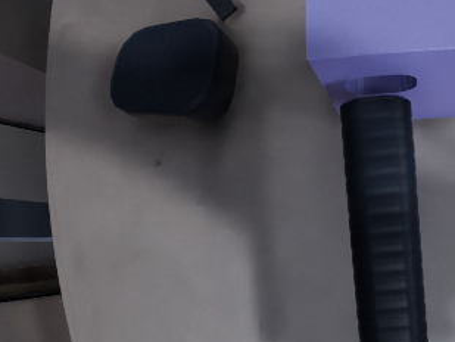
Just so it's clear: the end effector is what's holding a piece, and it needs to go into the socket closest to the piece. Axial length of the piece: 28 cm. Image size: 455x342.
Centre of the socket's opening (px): [381, 85]
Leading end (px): [374, 101]
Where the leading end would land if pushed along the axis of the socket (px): [373, 83]
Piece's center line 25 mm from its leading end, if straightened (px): [378, 162]
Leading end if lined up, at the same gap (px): [383, 102]

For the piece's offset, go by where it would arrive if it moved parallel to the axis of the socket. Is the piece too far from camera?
No
